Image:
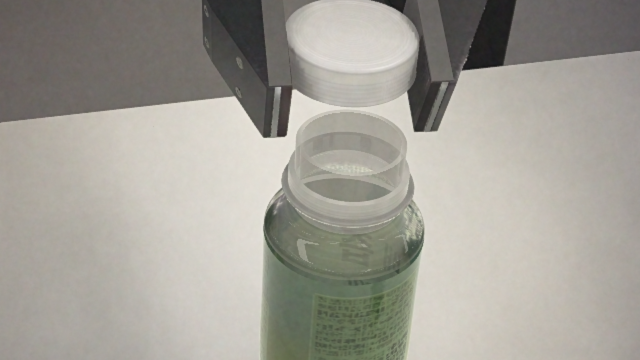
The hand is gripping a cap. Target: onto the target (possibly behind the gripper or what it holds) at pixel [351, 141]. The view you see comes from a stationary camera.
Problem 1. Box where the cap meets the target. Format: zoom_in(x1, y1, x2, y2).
zoom_in(210, 10, 470, 270)
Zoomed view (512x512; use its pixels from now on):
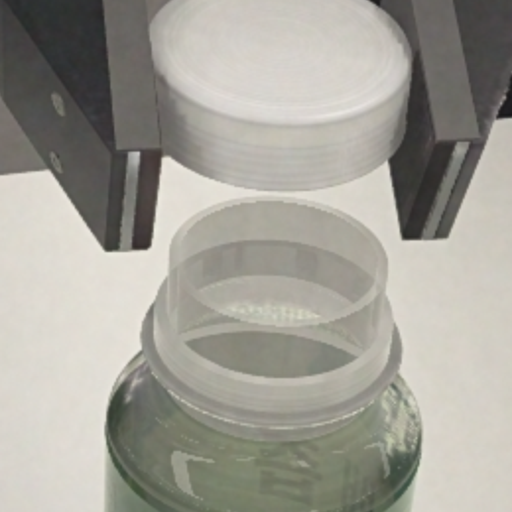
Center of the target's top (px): (278, 258)
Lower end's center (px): (273, 111)
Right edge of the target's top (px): (389, 267)
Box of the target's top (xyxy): [169, 195, 388, 326]
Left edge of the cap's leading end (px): (140, 99)
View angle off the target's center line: 54°
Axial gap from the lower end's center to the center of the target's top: 2.85 cm
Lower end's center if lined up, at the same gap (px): (292, 103)
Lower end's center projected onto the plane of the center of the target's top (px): (260, 266)
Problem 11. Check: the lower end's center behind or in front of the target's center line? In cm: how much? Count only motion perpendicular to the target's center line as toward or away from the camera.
In front, 0.27 cm
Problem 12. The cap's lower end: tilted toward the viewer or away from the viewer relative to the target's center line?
Away
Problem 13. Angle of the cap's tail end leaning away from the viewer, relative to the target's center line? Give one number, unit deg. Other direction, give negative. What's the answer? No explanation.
-3
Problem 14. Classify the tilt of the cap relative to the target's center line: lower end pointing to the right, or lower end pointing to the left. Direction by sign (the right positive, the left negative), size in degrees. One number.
0
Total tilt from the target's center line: 3°
